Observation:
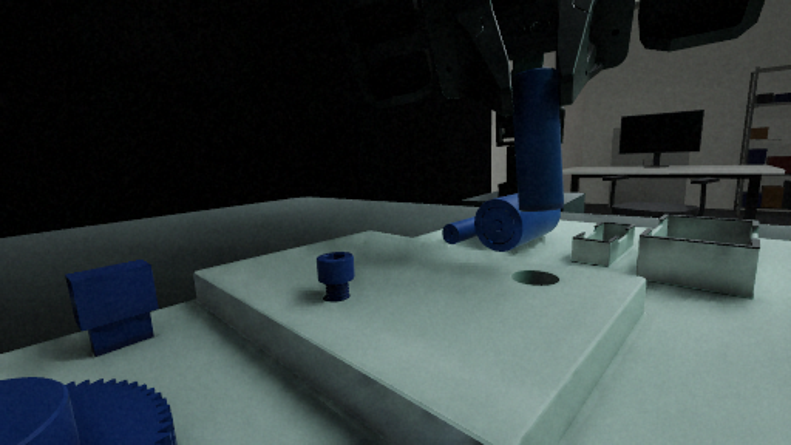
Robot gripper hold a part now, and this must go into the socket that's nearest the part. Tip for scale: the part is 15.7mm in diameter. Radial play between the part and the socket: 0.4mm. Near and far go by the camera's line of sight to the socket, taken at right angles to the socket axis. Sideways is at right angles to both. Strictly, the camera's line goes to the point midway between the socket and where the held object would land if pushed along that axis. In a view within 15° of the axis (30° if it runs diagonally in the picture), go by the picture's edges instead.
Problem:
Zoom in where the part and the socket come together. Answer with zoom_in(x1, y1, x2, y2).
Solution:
zoom_in(410, 20, 750, 360)
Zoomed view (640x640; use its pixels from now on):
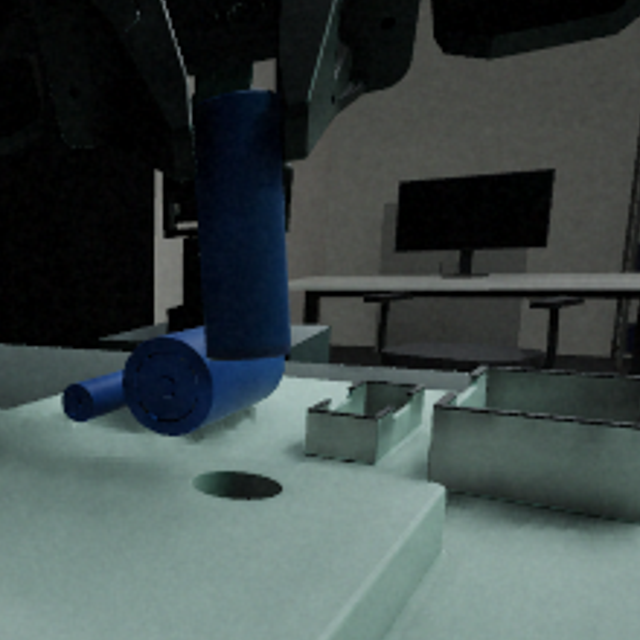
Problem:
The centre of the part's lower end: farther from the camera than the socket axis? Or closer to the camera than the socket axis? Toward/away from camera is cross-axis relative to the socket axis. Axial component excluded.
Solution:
Farther
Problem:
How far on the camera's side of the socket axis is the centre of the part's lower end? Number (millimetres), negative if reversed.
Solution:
-5.6
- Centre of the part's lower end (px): [248, 356]
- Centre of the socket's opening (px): [235, 484]
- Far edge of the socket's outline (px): [236, 471]
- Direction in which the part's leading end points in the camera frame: [0.09, 0.99, 0.09]
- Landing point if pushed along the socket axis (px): [244, 476]
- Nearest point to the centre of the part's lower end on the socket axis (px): [239, 361]
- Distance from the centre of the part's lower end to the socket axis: 5.8 mm
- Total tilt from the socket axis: 6 degrees
